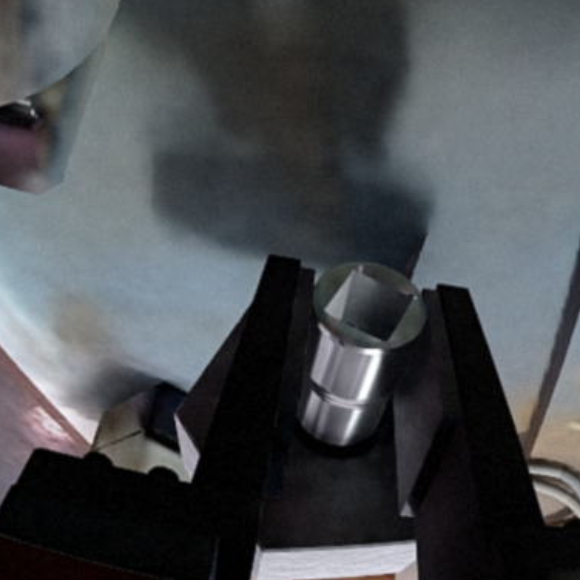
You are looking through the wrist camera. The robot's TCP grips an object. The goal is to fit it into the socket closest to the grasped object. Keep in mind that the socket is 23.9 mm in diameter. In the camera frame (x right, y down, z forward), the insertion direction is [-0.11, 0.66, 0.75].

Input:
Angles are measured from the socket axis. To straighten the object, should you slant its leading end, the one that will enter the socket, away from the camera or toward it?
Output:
away
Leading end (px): [338, 409]
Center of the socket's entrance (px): [338, 411]
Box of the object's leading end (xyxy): [295, 374, 379, 446]
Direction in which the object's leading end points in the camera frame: [-0.12, 0.71, 0.69]
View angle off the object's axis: 33 deg
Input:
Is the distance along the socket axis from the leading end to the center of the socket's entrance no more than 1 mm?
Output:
Yes
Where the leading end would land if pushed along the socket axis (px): [337, 410]
